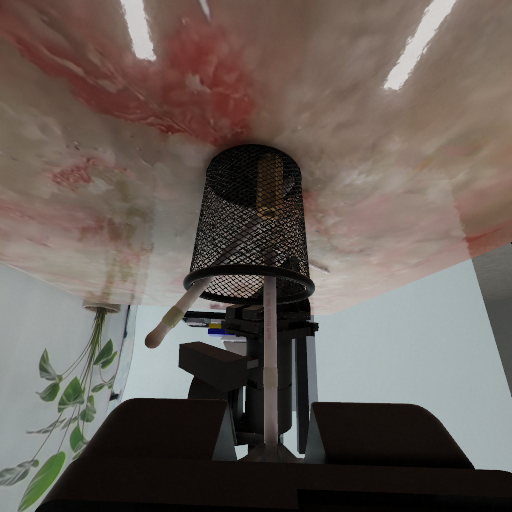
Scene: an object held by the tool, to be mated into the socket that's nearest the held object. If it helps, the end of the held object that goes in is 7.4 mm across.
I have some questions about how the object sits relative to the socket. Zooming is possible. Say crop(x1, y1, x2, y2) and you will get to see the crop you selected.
crop(190, 160, 320, 290)
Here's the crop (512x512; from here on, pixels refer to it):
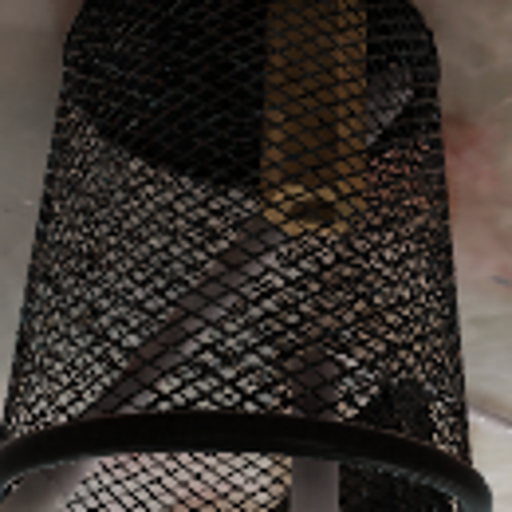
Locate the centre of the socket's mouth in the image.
[313, 210]
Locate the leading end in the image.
[313, 349]
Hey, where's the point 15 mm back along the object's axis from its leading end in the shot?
[314, 442]
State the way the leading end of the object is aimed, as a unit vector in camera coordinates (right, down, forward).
[0.01, -0.96, 0.28]
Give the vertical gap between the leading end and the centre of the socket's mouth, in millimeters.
28 mm
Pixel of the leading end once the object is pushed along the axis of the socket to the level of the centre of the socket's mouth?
[315, 195]
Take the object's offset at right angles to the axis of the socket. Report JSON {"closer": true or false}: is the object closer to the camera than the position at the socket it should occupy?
{"closer": true}
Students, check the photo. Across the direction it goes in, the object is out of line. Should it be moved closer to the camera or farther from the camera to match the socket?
Farther
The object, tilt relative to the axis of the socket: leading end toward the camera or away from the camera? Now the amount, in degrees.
toward, 6°
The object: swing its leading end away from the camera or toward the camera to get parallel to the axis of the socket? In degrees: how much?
away, 6°
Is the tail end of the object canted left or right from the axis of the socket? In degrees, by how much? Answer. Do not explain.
right, 1°
